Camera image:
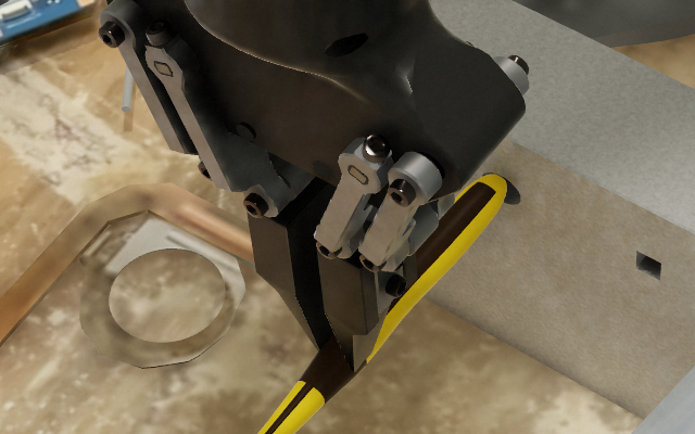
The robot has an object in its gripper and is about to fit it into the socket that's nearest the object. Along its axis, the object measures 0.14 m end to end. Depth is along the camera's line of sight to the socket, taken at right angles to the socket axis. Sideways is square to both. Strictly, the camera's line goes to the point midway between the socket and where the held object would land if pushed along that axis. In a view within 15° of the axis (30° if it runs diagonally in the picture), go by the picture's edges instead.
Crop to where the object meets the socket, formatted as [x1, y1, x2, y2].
[380, 130, 540, 290]
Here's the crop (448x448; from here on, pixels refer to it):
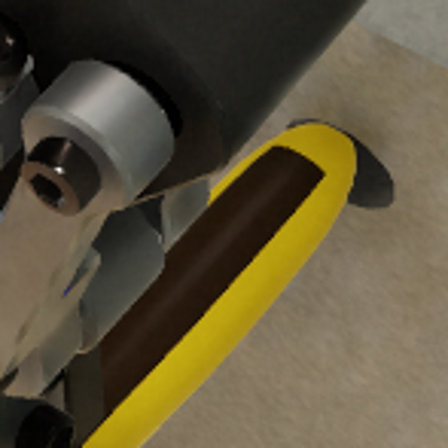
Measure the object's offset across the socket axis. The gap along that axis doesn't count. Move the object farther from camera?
Yes
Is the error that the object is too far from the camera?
No
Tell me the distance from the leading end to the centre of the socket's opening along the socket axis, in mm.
1 mm
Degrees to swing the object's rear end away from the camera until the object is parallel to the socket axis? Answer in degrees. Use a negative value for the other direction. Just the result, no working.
-1
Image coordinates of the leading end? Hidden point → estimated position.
(336, 136)
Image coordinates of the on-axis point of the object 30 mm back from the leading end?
(144, 354)
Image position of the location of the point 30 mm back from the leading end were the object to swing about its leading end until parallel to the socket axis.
(147, 352)
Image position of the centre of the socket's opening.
(340, 164)
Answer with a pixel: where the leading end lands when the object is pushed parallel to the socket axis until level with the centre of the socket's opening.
(342, 130)
